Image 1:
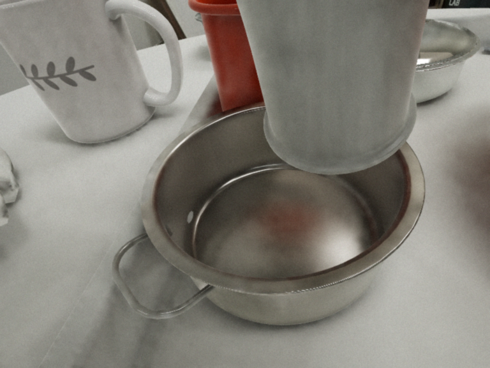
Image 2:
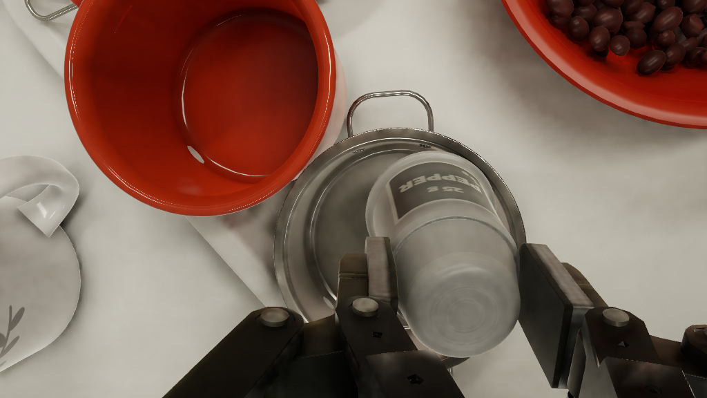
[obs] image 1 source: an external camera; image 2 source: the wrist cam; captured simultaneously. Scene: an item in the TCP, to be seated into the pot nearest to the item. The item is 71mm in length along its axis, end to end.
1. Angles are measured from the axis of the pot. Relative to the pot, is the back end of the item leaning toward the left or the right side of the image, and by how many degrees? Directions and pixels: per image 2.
Toward the right side, 6 degrees

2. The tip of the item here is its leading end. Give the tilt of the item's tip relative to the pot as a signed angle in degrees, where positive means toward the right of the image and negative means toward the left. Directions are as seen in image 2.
-6°

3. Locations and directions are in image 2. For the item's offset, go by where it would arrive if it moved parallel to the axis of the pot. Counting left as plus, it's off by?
-11.9 mm

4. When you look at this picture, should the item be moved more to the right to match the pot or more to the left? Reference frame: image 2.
left

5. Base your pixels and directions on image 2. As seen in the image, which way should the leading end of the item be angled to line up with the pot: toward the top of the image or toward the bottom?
bottom

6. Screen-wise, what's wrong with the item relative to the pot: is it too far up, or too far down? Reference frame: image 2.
It's too far up on the screen.
